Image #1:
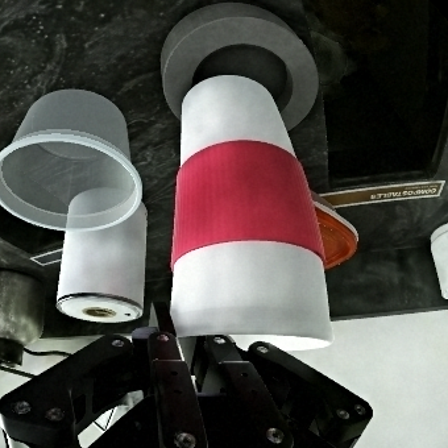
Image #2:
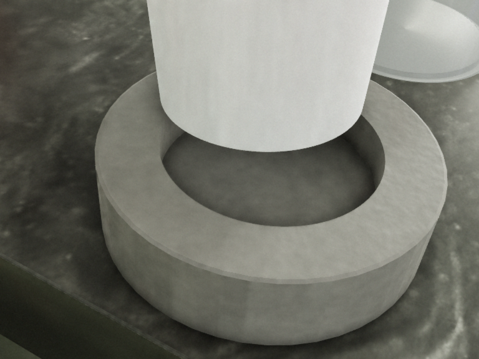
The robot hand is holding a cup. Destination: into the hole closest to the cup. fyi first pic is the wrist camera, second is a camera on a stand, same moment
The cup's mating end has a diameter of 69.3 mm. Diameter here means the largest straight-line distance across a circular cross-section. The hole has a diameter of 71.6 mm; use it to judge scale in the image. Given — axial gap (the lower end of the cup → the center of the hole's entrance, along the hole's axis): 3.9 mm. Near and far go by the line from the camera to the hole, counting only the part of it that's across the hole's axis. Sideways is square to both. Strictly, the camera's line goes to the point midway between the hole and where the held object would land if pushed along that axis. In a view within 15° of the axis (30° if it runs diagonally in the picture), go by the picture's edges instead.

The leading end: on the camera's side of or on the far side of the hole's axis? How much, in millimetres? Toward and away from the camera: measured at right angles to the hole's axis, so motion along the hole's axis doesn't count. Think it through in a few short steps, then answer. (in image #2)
Image #2: leading end at [261, 95], hole at [272, 143]
Image #1: leading end at [228, 110], hole at [243, 88]
Let g be the gap along the axis, d the offset away from image #2's camera, and s the offset to the right in image #2
s ≈ -5.4 mm
In image #2 it looks 15.4 mm out along the axis: 0.77 g + 0.63 d + 0.01 s = 15.4
In image #1 it looks -16.0 mm across the axis (right is positive): -0.92 d - 0.39 s = -16.0
Solving: g = 4.0 mm, d = 19.7 mm
So: far side, 19.7 mm
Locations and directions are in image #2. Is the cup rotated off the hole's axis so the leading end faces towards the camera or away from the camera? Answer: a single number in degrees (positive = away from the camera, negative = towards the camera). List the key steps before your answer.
Leading end at [261, 95]
20 mm back along its center line: [264, 40]
If it were straight, that would be at [267, 43]
The difference has a component of 3.0 px away from the camera
At about 1.66 px/mm, that's 3.0 / 1.66 = 1.8 mm
Its back end leans asin(1.8 / 20) = 5° that way, so its leading end points towards the camera
So: -5
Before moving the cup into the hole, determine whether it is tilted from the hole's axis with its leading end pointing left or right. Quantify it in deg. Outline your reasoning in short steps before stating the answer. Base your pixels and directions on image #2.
Leading end at [261, 95]
20 mm back along its center line: [264, 40]
If it were straight, that would be at [267, 43]
The difference has a component of 3.5 px left
At about 3.17 px/mm, that's 3.5 / 3.17 = 1.1 mm
Its back end leans asin(1.1 / 20) = 3° that way, so its leading end points right
So: right, 3 degrees
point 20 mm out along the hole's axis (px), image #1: [250, 105]
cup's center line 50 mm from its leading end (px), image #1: [238, 164]
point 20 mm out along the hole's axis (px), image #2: [279, 91]
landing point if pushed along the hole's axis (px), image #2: [260, 104]
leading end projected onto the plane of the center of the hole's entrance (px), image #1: [227, 107]
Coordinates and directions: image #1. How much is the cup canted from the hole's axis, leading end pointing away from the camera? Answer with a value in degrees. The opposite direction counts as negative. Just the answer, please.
-5
